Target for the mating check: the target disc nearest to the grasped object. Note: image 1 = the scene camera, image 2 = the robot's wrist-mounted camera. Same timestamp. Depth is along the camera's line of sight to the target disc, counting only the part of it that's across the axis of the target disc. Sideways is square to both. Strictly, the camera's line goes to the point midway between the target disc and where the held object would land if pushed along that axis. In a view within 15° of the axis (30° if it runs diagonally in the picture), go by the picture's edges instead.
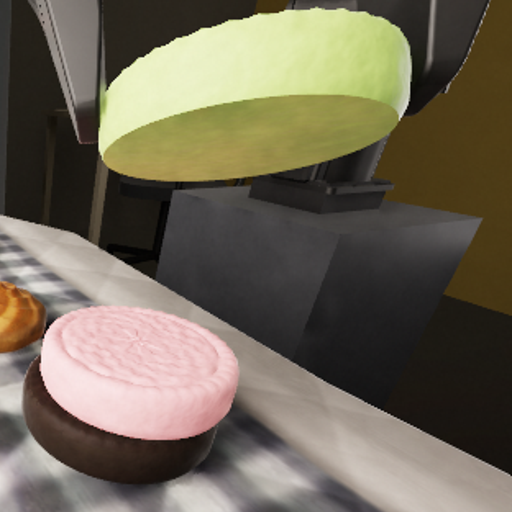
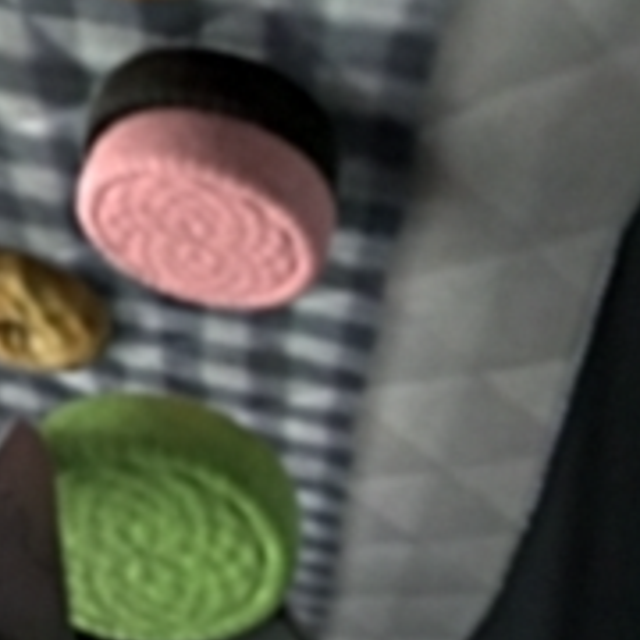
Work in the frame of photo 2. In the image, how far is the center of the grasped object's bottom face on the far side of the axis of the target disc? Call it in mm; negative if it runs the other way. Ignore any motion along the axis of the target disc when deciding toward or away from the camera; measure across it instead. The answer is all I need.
6
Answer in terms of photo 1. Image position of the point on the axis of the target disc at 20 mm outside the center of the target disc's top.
(156, 248)
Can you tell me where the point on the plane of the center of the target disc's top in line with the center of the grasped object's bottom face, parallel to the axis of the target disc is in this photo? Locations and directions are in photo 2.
(225, 274)
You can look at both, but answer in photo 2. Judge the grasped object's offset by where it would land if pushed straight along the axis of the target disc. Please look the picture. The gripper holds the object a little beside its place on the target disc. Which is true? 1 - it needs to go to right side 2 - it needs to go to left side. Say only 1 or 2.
2
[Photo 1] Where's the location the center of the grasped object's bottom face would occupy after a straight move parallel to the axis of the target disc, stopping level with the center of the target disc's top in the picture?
(180, 353)
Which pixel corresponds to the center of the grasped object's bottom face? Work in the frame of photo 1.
(231, 149)
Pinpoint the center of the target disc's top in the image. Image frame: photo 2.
(196, 243)
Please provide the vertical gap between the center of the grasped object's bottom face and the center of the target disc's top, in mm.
38 mm
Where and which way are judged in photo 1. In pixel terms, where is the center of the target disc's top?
(138, 340)
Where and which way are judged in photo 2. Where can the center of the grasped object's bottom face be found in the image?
(154, 498)
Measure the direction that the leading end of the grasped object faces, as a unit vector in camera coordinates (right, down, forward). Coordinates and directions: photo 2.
[0.15, -0.56, 0.81]
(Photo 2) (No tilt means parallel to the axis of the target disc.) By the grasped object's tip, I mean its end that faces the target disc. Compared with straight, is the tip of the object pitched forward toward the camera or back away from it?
The tip is pitched back away from the camera.
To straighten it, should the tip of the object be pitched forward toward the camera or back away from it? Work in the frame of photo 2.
The tip should be pitched forward toward the camera.
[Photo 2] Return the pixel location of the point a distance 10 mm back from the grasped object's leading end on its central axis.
(143, 553)
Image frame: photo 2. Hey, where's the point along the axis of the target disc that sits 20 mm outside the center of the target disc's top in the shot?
(158, 355)
